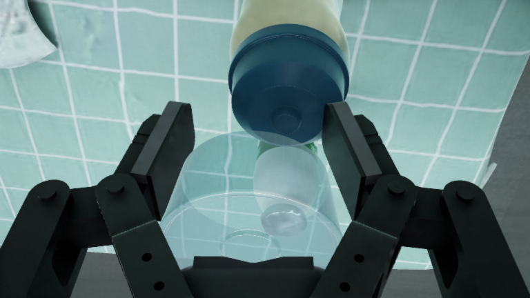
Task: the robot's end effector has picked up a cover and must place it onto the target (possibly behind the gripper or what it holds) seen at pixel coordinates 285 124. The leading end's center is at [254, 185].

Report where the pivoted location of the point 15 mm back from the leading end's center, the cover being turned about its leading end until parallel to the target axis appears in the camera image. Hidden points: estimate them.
[251, 222]
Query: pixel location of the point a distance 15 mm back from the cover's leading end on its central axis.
[252, 222]
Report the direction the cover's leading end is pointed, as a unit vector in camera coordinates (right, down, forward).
[0.04, -0.70, 0.72]
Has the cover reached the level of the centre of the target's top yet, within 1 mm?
no
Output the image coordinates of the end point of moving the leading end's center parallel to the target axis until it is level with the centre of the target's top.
[261, 117]
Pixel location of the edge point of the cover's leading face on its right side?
[329, 190]
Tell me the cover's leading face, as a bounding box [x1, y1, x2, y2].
[180, 130, 329, 230]
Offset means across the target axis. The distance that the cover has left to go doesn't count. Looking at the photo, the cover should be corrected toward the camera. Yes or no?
No
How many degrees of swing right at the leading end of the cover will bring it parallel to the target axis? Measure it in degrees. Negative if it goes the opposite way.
+1.3
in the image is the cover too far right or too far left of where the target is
too far left
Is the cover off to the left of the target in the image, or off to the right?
It's off to the left.
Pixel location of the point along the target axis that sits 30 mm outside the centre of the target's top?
[282, 186]
